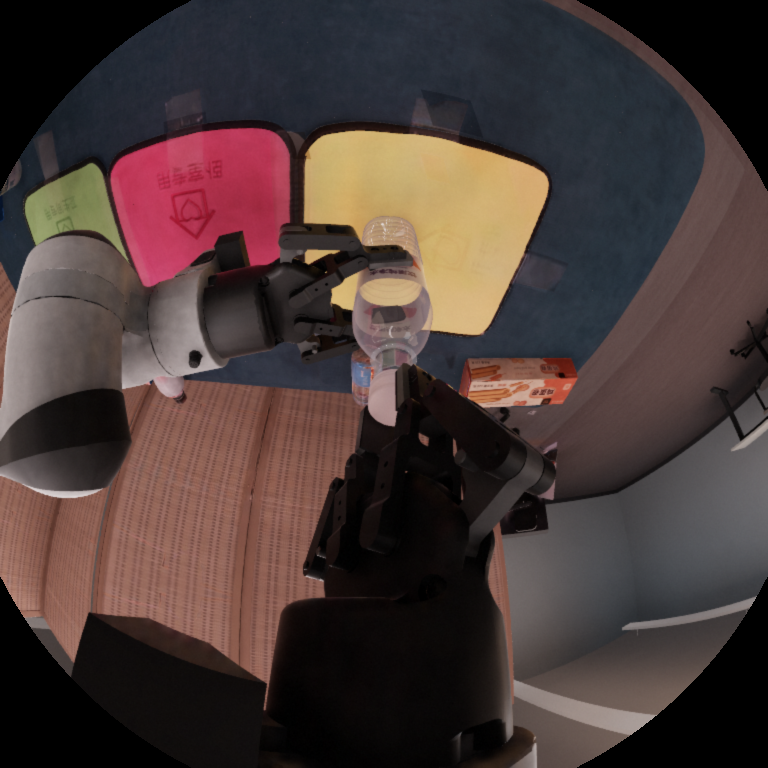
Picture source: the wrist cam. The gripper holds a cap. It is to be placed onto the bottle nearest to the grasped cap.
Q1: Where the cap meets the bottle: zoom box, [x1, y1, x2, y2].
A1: [340, 340, 440, 440]
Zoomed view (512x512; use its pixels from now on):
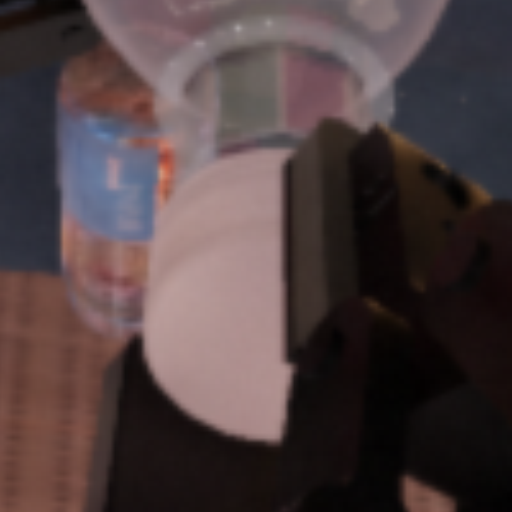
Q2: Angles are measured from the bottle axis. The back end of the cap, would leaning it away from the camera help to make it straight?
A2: Yes
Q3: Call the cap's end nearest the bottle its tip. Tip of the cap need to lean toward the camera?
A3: Yes
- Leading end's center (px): (281, 256)
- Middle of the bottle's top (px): (277, 195)
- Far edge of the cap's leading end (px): (282, 355)
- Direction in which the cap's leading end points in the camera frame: [0.04, -0.58, 0.81]
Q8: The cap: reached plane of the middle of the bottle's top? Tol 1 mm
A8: No
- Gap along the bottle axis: 9.8 mm
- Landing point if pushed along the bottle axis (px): (280, 194)
